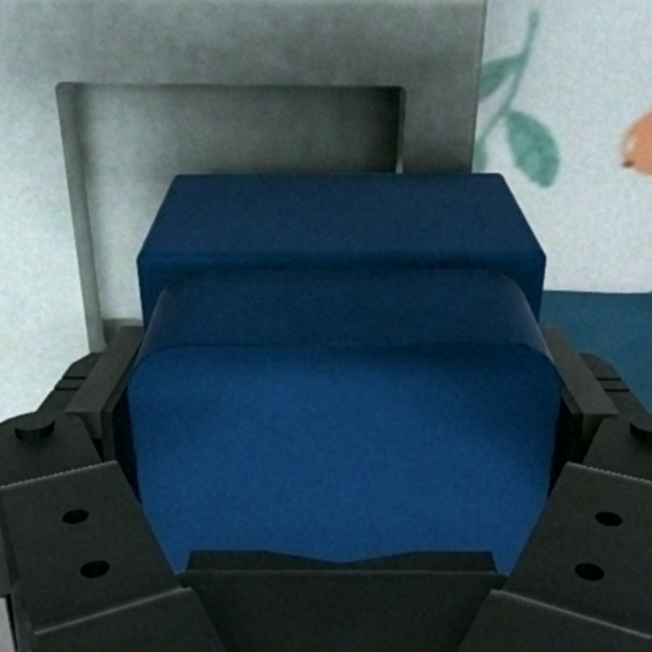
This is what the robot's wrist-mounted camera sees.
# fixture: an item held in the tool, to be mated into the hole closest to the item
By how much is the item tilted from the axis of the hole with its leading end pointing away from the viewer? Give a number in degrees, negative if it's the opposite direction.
1.1
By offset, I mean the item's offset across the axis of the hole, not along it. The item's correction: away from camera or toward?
Toward the camera.
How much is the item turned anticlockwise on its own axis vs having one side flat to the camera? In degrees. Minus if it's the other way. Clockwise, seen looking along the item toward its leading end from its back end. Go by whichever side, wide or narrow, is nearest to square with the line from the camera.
-1.5
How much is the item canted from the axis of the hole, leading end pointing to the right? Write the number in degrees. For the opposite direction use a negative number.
0.2
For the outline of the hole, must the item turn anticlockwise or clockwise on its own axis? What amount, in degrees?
Clockwise, 1.0 deg
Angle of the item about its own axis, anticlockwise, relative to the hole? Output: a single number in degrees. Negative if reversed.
1.0
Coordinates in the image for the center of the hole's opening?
x=236, y=242
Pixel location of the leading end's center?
x=338, y=315
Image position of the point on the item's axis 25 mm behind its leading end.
x=340, y=384
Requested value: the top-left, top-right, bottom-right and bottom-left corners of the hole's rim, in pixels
x=54, y=81, x=406, y=86, x=390, y=378, x=92, y=375
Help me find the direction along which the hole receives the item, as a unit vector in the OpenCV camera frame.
[-0.01, -0.45, 0.90]
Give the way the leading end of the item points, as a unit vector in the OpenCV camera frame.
[-0.01, -0.43, 0.90]
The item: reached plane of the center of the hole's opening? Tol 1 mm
Yes
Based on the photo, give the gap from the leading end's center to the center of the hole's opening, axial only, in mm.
1.0 mm
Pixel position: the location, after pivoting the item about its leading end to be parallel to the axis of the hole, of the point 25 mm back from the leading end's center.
x=340, y=386
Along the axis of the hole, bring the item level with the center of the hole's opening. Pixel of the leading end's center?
x=338, y=313
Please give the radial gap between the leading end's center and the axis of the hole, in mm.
25.9 mm
